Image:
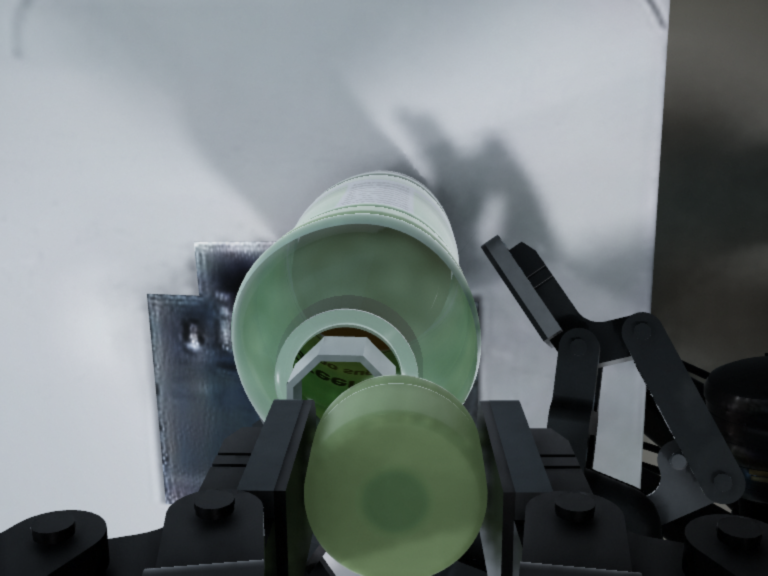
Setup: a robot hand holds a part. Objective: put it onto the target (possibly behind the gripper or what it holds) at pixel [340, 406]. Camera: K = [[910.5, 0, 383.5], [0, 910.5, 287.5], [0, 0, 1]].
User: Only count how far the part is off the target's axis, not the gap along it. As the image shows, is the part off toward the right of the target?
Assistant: Yes

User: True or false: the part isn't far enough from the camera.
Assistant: True

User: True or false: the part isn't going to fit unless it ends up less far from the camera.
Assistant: False
